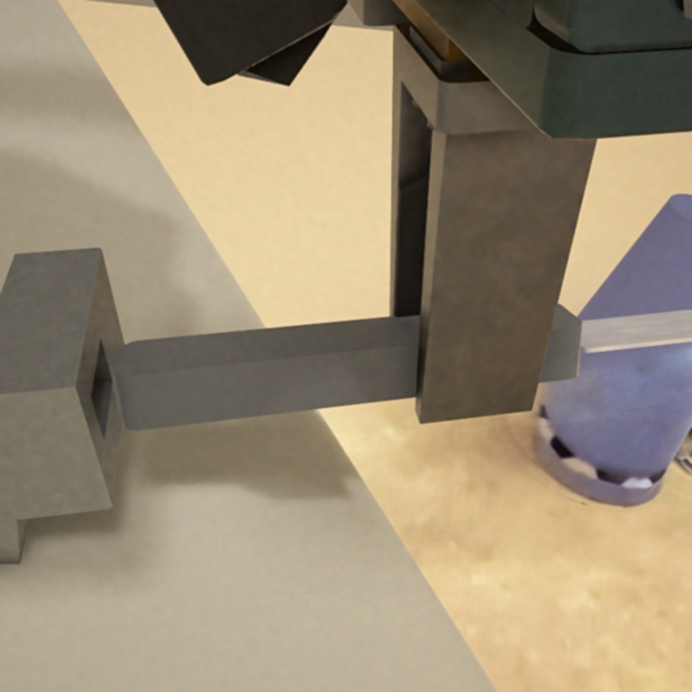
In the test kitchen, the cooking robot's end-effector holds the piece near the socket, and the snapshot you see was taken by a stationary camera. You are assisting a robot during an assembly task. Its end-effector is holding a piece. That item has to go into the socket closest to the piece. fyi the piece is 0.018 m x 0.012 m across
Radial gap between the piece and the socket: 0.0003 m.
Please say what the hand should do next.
Twist the piece 16° counterclockwise, as seen from its back end. Move the piece 1.8 mm farther from the camera. Then push it straight in.
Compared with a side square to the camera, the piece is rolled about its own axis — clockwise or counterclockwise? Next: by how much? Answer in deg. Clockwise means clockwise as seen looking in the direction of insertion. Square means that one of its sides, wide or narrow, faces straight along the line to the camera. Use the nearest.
25° counterclockwise
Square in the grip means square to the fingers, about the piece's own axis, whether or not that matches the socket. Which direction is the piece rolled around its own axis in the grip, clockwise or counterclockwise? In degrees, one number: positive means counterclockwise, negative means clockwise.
-15
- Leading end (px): [113, 386]
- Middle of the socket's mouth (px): [102, 388]
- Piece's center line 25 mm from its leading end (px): [236, 373]
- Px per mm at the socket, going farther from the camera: 1.0
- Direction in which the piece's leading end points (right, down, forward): [-0.99, 0.10, -0.12]
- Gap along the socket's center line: 2.6 mm
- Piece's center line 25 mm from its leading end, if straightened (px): [236, 374]
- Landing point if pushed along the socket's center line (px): [100, 387]
